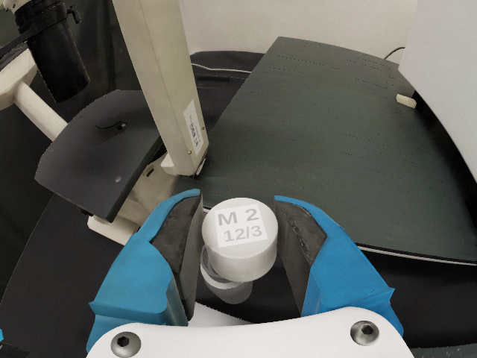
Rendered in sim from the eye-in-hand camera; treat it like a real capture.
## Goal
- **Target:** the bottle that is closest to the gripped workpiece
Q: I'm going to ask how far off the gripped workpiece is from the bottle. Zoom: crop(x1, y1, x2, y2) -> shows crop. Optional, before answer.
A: crop(180, 190, 330, 340)
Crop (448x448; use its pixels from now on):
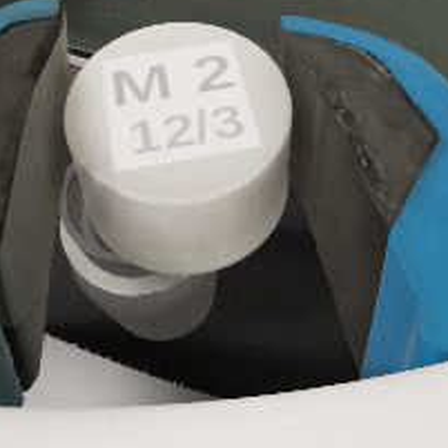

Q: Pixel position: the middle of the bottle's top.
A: (124, 197)

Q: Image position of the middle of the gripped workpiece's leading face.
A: (185, 181)

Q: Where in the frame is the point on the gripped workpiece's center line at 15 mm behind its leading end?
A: (180, 140)

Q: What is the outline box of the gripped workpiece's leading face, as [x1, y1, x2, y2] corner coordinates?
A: [84, 102, 287, 274]

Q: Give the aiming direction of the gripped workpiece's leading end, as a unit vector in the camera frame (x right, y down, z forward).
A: [0.07, 0.76, 0.65]

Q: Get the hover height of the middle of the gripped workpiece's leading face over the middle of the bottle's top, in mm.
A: 36 mm

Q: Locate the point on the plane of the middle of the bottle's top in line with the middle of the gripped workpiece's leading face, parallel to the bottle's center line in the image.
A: (188, 225)

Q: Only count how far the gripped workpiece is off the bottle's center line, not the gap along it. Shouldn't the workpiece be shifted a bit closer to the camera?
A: No

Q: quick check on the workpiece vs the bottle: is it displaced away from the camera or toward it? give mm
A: toward the camera, 11 mm

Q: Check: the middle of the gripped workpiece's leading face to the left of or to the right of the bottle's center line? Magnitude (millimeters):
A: right, 14 mm

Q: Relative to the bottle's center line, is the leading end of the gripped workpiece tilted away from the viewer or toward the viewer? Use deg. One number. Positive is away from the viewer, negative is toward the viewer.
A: -13

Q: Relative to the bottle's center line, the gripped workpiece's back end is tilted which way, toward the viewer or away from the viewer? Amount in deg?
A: away, 13°
